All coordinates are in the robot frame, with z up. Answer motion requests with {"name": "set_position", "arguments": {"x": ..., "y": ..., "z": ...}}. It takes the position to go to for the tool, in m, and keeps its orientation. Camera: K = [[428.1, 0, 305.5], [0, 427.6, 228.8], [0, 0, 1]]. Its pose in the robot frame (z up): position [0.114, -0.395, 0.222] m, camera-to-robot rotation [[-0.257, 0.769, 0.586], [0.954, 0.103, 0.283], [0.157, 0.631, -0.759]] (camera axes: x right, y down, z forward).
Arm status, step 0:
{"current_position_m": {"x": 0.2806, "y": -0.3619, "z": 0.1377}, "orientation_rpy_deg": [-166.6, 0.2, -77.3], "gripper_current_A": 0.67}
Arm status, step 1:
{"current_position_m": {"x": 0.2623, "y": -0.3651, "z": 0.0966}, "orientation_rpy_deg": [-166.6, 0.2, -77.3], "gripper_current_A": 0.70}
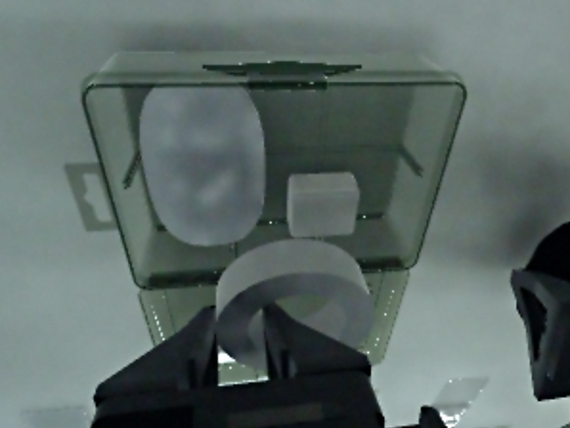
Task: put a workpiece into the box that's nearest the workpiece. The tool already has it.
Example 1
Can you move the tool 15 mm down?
{"name": "set_position", "arguments": {"x": 0.2623, "y": -0.3651, "z": 0.0816}}
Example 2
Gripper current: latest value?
0.70 A
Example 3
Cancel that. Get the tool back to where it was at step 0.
{"name": "set_position", "arguments": {"x": 0.2806, "y": -0.3619, "z": 0.1377}}
